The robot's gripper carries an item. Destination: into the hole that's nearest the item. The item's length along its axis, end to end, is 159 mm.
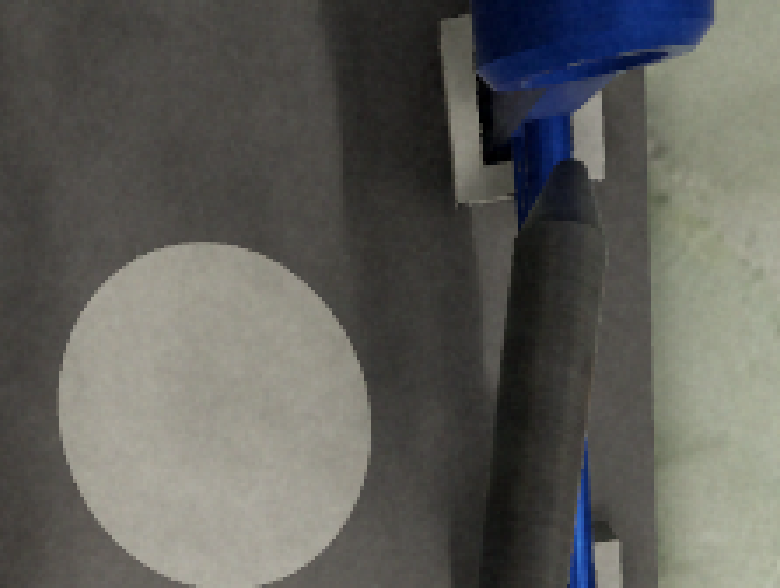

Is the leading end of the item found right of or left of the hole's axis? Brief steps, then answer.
Leading end at [570, 166], hole at [593, 69]
Gap along the axis ≈ 9.0 mm
Pushed straight in, it lands at [565, 75]
Its miss has a component of 28.9 px left
Scale that way ≈ 8.57 px/mm
Offset = 28.9 / 8.57 = 3.4 mm
Answer: left
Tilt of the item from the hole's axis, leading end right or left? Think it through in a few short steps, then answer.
Leading end at [570, 166]
30 mm back along its center line: [541, 418]
If it were straight, that would be at [584, 428]
The difference has a component of 40.2 px left
At about 7.63 px/mm, that's 40.2 / 7.63 = 5.3 mm
Its tail end leans asin(5.3 / 30) = 10° that way, so its leading end points right
Answer: right
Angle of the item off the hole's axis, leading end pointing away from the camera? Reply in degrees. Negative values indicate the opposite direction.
+27
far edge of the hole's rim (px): [593, 76]
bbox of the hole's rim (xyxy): [525, 53, 664, 85]
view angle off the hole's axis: 86 deg
